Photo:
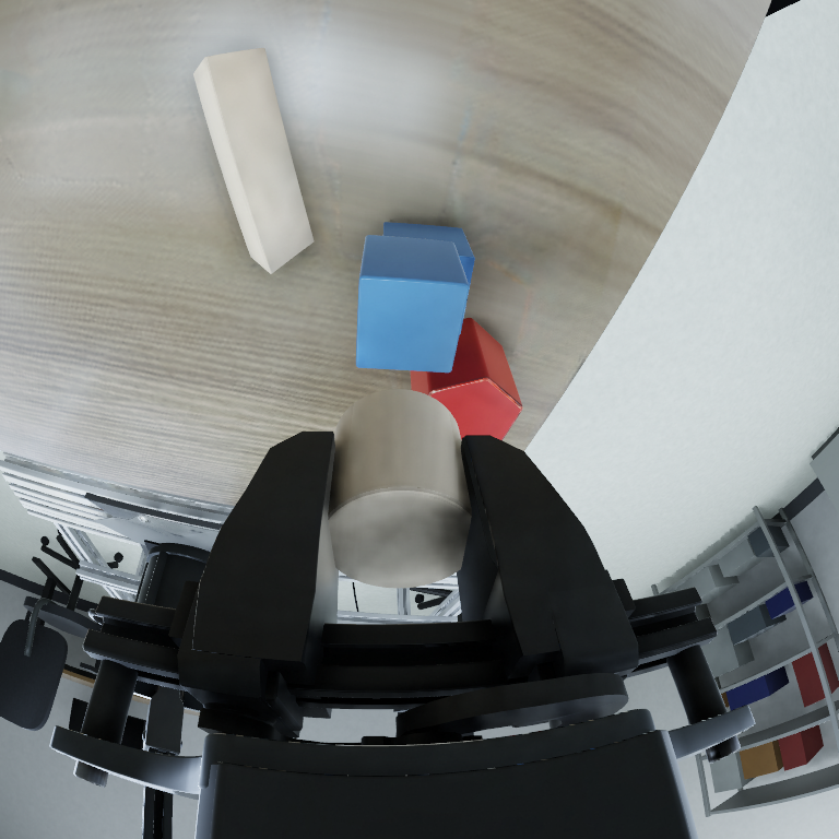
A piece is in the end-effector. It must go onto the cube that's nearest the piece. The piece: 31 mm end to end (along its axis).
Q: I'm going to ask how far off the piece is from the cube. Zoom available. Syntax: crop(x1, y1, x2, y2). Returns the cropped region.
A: crop(80, 190, 590, 700)
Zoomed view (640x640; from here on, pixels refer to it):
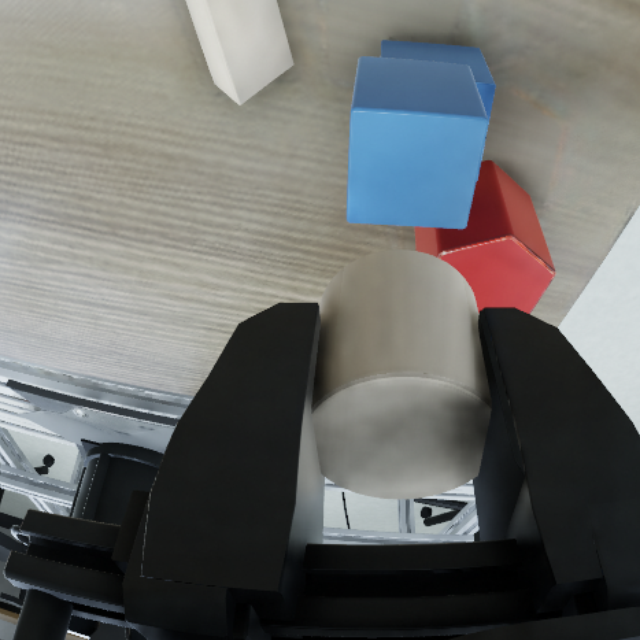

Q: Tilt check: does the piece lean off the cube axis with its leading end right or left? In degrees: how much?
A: 0 degrees

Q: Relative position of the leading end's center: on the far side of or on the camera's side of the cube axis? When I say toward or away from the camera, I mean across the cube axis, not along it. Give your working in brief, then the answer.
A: Leading end at (398, 315), cube at (413, 174)
Gap along the axis ≈ 26.9 mm
Pushed straight on, it lands at (395, 224)
Its miss has a component of 49.7 px away from the camera
Scale that way ≈ 3.78 px/mm
Offset = 49.7 / 3.78 = 13.1 mm
Answer: far side

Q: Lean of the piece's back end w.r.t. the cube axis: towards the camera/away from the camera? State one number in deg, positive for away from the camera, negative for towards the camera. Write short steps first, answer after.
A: Leading end at (398, 315)
30 mm back along its center line: (402, 443)
If it were straight, that would be at (403, 463)
The difference has a component of 16.7 px towards the camera
At about 3.04 px/mm, that's 16.7 / 3.04 = 5.5 mm
Its back end leans asin(5.5 / 30) = 11° that way, so its leading end points away from the camera
Answer: -11

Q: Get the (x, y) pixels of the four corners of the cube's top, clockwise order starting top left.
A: (349, 107), (491, 118), (466, 231), (345, 224)

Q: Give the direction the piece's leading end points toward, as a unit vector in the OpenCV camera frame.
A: [-0.06, -0.57, 0.82]

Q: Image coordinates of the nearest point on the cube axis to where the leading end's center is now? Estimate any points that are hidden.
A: (419, 261)
